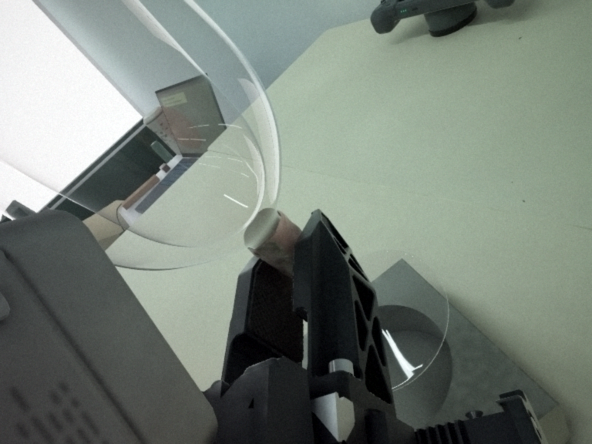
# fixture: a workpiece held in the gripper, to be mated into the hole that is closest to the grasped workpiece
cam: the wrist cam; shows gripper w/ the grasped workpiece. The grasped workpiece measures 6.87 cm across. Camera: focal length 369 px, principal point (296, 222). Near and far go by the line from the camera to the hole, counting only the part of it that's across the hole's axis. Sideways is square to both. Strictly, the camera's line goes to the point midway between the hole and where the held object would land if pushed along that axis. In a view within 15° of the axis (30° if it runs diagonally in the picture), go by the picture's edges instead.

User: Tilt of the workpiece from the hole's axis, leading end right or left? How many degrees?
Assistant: right, 8 degrees
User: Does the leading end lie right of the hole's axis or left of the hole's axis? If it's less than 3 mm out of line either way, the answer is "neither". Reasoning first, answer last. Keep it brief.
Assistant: Leading end at (374, 315), hole at (381, 364)
Gap along the axis ≈ 43.5 mm
Pushed straight in, it lands at (407, 356)
Its miss has a component of 24.4 px right
Scale that way ≈ 1.87 px/mm
Offset = 24.4 / 1.87 = 13.0 mm
Answer: right
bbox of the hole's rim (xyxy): [322, 304, 452, 439]
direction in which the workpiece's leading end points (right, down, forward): [0.62, 0.53, 0.58]
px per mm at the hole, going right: 1.9
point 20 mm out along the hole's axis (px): (366, 348)
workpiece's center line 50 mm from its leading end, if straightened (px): (322, 251)
